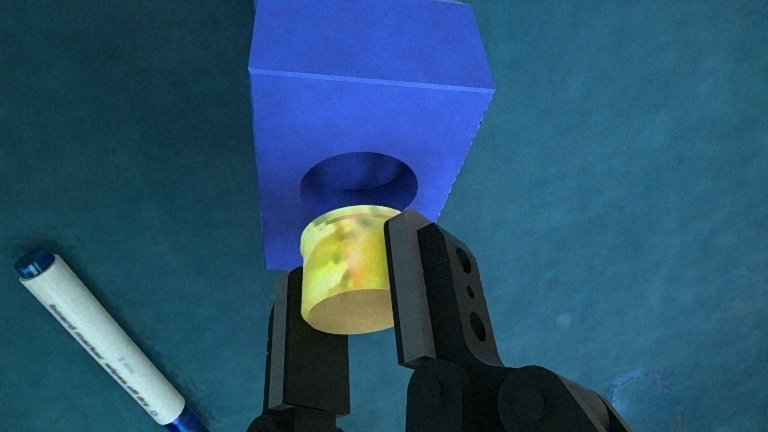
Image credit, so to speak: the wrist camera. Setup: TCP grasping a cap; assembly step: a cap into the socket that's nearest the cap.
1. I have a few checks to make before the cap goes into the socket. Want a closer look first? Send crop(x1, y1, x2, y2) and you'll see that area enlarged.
crop(250, 120, 490, 360)
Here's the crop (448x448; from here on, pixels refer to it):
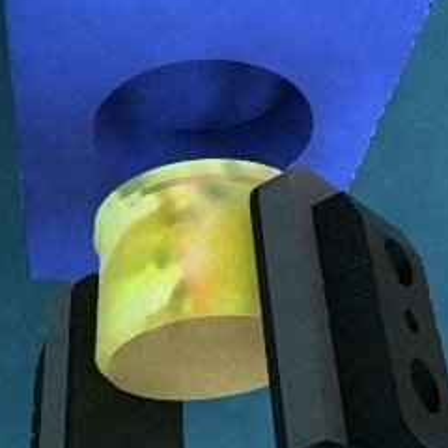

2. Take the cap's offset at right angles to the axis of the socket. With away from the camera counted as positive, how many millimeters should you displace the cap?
-4 mm

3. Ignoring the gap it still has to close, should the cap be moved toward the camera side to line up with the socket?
Yes

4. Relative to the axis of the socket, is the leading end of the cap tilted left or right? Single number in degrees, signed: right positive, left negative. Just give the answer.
-1
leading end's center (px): (204, 220)
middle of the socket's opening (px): (203, 133)
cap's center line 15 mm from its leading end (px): (210, 310)
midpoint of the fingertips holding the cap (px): (211, 290)
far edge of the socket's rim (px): (206, 194)
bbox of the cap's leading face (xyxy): [95, 156, 313, 272]
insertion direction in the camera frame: [-0.07, -0.82, 0.56]
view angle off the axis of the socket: 53 degrees
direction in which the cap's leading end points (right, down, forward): [-0.08, -0.82, 0.56]
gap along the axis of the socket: 14 mm
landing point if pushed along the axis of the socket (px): (201, 147)
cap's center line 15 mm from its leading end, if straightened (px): (209, 310)
